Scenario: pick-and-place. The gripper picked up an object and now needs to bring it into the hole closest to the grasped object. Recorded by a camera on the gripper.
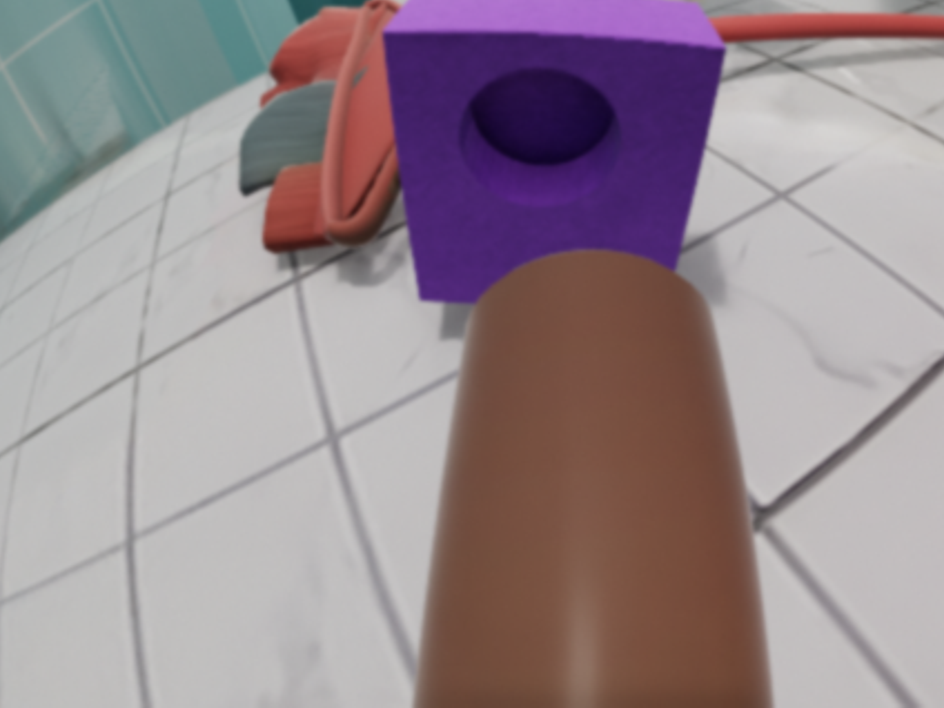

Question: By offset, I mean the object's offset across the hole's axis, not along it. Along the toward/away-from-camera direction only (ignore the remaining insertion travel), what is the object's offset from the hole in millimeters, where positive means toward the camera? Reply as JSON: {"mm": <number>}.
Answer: {"mm": 4.9}

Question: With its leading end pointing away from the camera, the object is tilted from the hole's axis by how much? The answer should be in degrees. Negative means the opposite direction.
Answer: 1
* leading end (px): x=590, y=338
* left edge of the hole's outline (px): x=458, y=141
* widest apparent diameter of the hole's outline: 162 px
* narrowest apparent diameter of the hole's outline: 138 px
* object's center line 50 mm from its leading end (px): x=593, y=519
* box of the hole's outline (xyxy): [459, 67, 621, 206]
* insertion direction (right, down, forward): [0.02, -0.70, 0.71]
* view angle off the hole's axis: 31°
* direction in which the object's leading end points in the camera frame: [0.03, -0.69, 0.72]
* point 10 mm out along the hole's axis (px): x=538, y=155
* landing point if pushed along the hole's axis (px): x=583, y=132
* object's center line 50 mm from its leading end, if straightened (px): x=594, y=520
